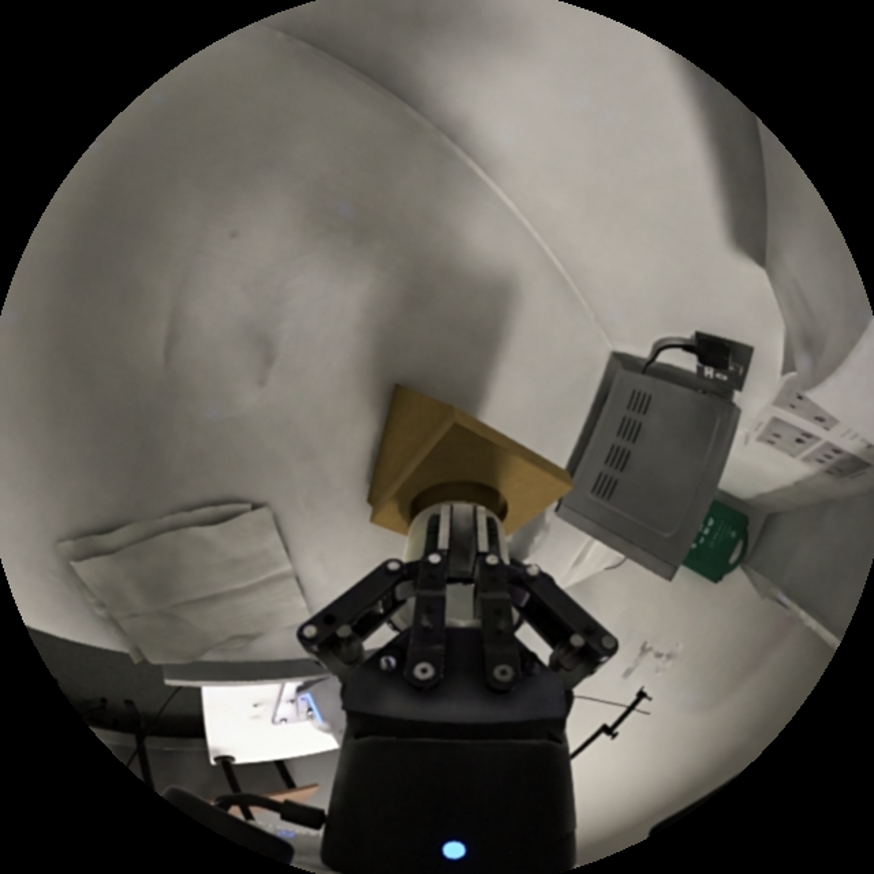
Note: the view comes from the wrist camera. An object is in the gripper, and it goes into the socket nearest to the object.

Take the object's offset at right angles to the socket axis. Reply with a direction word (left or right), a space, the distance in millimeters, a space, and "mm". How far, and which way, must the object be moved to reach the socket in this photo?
right 1.9 mm
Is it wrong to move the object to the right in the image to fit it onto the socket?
No
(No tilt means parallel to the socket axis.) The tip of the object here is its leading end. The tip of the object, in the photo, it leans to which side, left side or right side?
right
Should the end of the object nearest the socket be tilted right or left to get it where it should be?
left
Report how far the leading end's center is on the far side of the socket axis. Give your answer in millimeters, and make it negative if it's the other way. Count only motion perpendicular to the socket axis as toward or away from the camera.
18.2
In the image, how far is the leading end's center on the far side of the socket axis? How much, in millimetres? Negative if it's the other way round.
18.2
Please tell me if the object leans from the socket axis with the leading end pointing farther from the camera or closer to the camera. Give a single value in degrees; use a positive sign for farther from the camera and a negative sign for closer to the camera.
13
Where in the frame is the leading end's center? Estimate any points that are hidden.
(456,535)
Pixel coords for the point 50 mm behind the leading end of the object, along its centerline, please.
(455,583)
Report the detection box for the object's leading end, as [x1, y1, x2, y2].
[411, 499, 502, 565]
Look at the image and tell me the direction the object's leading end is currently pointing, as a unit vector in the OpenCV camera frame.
[0.07, -0.44, 0.89]
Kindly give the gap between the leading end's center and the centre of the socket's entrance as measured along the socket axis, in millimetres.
9.8 mm
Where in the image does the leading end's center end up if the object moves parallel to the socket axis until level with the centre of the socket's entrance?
(456,526)
